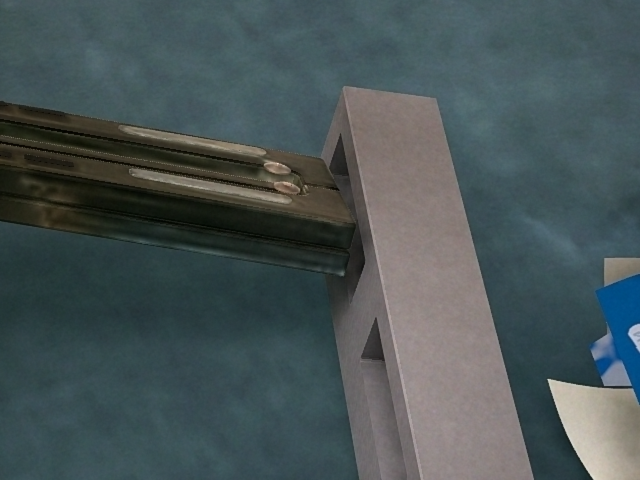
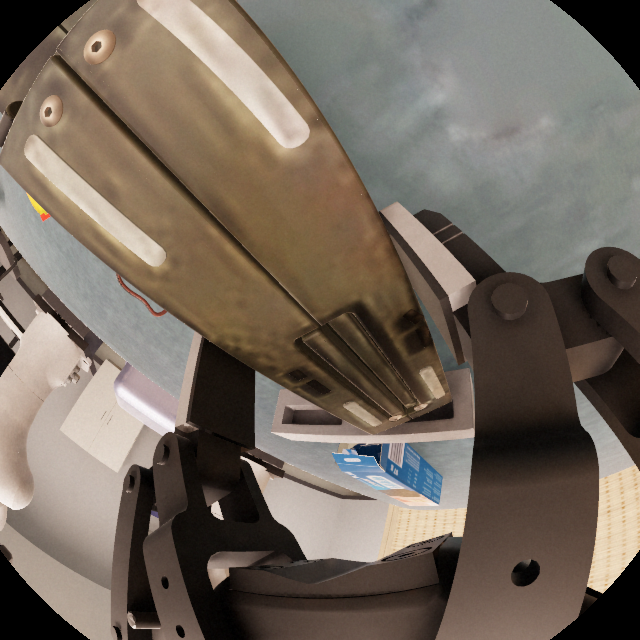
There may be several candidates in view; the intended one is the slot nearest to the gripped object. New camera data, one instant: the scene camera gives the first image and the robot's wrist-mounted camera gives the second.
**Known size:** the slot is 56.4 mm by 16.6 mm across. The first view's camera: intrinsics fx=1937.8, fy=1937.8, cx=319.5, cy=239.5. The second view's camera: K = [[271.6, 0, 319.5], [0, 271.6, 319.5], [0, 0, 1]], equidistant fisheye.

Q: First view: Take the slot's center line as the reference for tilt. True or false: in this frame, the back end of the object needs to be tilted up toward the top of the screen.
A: False
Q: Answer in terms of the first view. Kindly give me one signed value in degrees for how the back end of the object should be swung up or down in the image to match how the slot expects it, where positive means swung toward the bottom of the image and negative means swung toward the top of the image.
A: +3°
